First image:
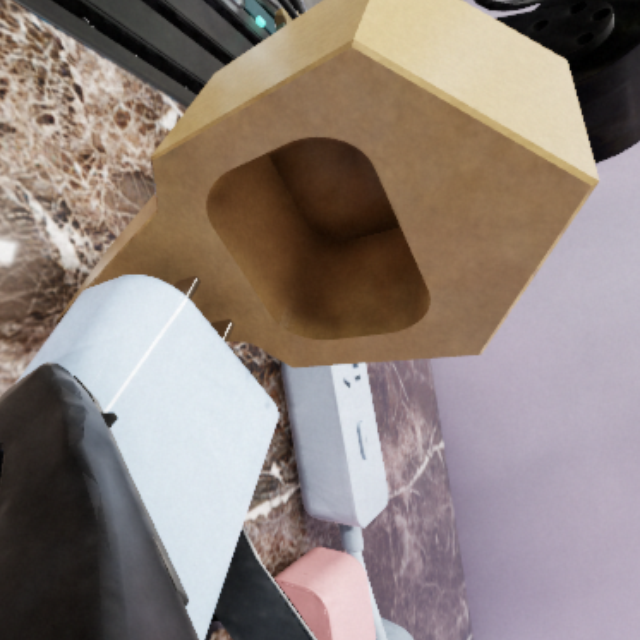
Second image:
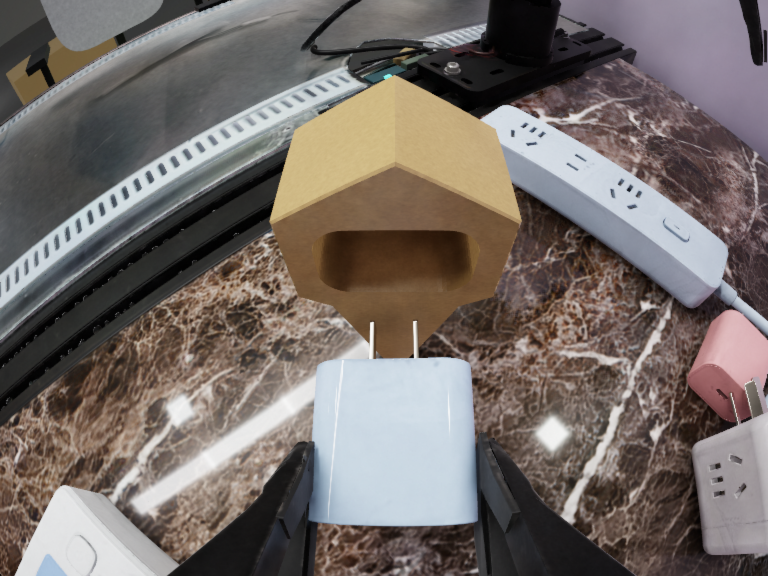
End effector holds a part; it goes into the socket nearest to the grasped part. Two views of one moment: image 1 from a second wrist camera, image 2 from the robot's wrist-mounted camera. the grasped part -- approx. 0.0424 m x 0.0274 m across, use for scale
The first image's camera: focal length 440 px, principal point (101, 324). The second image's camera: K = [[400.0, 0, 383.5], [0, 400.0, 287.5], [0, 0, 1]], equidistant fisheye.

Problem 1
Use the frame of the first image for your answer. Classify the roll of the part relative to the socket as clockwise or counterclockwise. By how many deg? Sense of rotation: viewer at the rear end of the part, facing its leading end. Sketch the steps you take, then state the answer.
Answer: Across its leading end, its midline runs from (186, 277) to (224, 324)
Matched to the socket, that would run from (187, 277) to (222, 325)
So it's rolled about 3° counterclockwise
=> 3° counterclockwise

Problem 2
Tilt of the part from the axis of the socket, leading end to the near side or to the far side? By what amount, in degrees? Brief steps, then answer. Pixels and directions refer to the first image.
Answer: Leading end at (205, 302)
30 mm back along its center line: (144, 422)
If it were straight, that would be at (148, 422)
The difference has a component of 2.2 px to the far side
At about 2.46 px/mm, that's 2.2 / 2.46 = 0.9 mm
Its rear end leans asin(0.9 / 30) = 2° that way, so its leading end points to the near side
=> 2° to the near side

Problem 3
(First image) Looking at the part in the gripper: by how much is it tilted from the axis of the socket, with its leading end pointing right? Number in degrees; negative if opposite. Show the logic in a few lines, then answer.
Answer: Leading end at (205, 302)
30 mm back along its center line: (144, 422)
If it were straight, that would be at (148, 422)
The difference has a component of 4.6 px left
At about 5.84 px/mm, that's 4.6 / 5.84 = 0.8 mm
Its rear end leans asin(0.8 / 30) = 2° that way, so its leading end points right
=> 2

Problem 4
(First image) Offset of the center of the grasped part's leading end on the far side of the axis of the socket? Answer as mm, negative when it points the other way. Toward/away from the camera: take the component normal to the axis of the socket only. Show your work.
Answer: The first image: leading end at (205, 302), socket at (313, 256)
The second image: leading end at (394, 323), socket at (395, 264)
Let g be the gap along the axis, d the offset away from the first image's camera, and s the offset to the right in the first image
s ≈ -15.4 mm
In the first image it looks 13.3 mm out along the axis: 0.64 g + 0.76 d + 0.1 s = 13.3
In the second image it looks -0.4 mm across the axis (right is positive): 0.74 d + 0.68 s = -0.4
Solving: g = 7.0 mm, d = 13.6 mm
=> 13.6

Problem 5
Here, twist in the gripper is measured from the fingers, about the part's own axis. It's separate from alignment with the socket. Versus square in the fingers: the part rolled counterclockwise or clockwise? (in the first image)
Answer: counterclockwise
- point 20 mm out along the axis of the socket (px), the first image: (288, 337)
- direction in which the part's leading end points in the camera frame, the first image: [0.48, -0.72, 0.50]
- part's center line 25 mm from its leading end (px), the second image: (394, 404)
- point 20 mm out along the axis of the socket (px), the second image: (395, 332)
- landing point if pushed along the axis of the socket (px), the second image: (394, 302)
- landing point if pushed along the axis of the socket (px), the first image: (216, 279)

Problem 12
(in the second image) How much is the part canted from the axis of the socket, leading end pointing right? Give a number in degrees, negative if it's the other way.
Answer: 0
